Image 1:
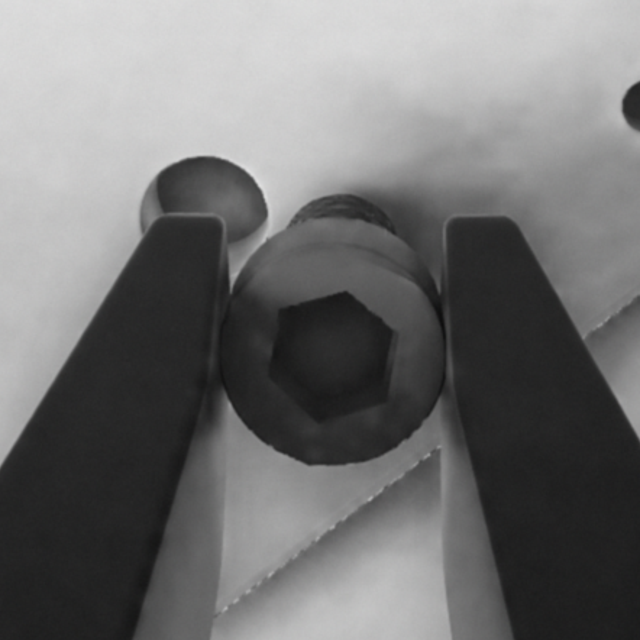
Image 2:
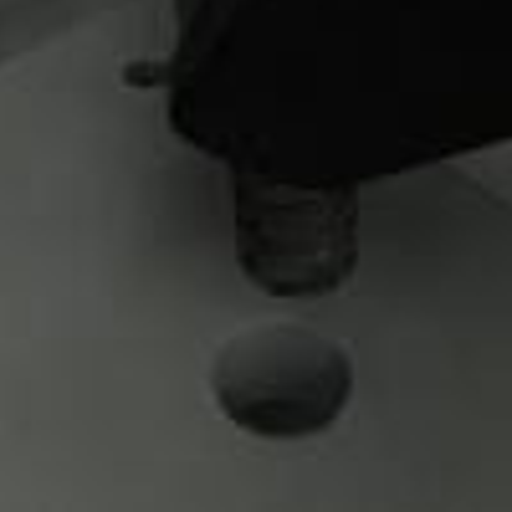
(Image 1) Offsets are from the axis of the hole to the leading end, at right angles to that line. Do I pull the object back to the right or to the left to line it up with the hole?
left
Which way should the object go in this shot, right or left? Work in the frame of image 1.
It should go left.
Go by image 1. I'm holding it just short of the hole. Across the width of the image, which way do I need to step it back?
To the left.
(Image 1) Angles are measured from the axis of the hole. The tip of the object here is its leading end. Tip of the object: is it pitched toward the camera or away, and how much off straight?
Away, 4°
